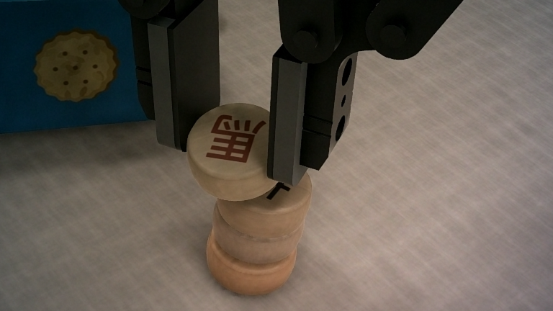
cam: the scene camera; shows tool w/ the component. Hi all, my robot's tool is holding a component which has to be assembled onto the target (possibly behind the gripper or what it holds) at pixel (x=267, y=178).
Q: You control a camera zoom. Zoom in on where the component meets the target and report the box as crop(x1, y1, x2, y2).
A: crop(70, 20, 330, 280)
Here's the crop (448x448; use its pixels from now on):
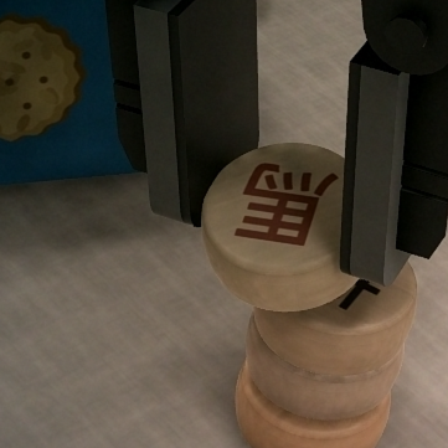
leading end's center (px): [292, 247]
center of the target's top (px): [339, 273]
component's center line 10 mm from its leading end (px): [285, 205]
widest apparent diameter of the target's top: 159 px
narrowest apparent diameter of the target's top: 108 px
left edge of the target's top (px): [260, 258]
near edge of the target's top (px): [330, 329]
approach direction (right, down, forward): [-0.15, 0.74, 0.66]
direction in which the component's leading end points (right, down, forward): [0.06, 0.61, 0.79]
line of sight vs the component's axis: 38°
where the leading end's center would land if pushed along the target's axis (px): [287, 273]
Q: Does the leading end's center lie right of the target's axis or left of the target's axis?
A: left
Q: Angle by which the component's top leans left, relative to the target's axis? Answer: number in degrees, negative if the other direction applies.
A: +11
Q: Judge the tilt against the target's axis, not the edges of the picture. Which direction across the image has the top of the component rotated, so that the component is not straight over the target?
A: Left
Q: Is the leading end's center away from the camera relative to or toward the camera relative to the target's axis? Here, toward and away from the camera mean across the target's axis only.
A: toward
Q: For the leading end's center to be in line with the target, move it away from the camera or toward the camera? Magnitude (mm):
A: away, 2 mm
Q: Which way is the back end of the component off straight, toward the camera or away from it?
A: Toward the camera, by 12°.
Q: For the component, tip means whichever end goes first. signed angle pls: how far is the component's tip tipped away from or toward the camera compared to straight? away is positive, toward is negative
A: +12°
